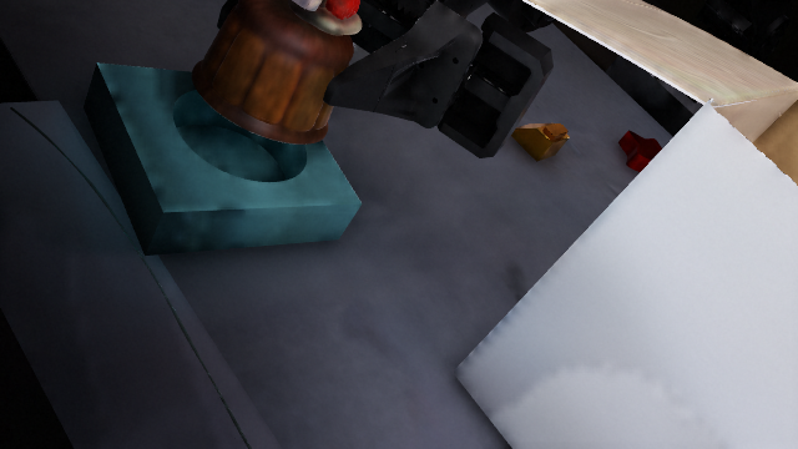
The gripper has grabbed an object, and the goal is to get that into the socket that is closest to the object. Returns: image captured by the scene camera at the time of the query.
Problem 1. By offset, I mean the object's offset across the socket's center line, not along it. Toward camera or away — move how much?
5 mm away from the camera.
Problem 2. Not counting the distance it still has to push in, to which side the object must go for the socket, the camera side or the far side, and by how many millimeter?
To the far side, 5 mm.
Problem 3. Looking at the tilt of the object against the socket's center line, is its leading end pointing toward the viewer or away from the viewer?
toward
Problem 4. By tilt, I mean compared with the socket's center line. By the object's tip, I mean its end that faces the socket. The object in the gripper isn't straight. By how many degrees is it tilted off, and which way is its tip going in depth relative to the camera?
8°, tip toward the camera
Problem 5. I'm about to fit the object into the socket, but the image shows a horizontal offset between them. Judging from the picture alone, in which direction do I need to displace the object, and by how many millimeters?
Left, 1 mm.
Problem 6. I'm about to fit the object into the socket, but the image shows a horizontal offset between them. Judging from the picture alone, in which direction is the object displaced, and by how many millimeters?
Right, 1 mm.
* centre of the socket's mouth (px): (242, 133)
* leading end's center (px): (260, 104)
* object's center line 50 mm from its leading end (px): (305, 5)
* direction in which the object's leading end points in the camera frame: [-0.47, 0.75, 0.46]
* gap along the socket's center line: 0.022 m
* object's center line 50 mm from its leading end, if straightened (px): (304, 12)
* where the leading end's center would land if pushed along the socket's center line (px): (242, 140)
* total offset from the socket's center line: 0.005 m
